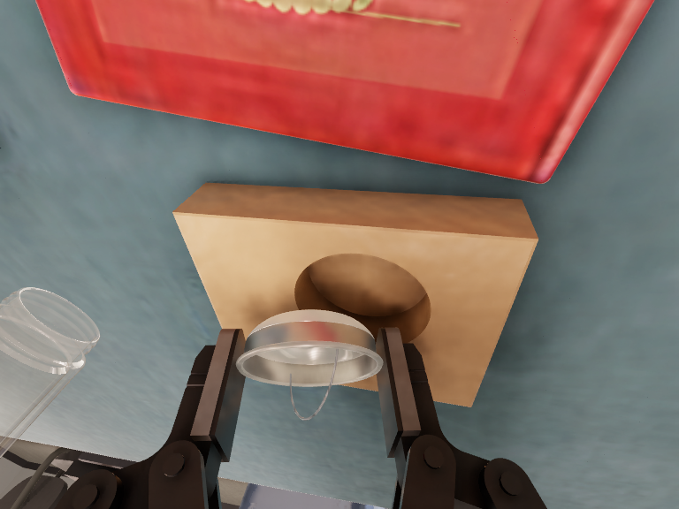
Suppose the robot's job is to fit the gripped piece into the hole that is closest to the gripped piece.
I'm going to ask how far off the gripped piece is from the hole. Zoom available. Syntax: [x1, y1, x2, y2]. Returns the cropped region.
[140, 179, 470, 509]
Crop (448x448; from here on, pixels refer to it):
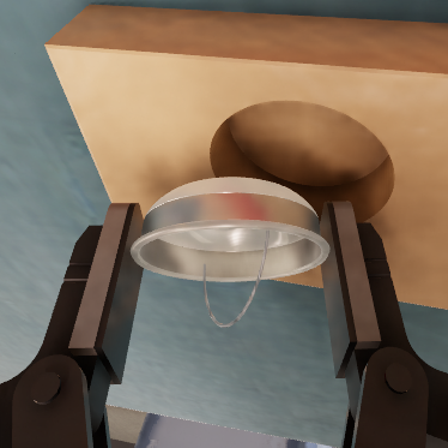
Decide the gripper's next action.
Tilt the gripped piece's back end 16° to the left and 14° toward the viewer, pivoting on its leading end. Move the gripped piece 15.5 mm to the right and 9.3 mm toward the viewer. Then guide it straight in.
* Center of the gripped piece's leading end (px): [232, 203]
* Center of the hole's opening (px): [298, 173]
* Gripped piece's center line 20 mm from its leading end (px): [231, 277]
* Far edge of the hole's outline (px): [280, 225]
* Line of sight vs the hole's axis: 48°
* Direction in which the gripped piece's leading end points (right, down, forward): [-0.03, -0.83, 0.56]
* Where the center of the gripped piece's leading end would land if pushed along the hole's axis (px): [241, 178]
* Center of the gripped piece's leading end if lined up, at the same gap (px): [293, 199]
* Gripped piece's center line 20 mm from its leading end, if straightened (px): [211, 267]
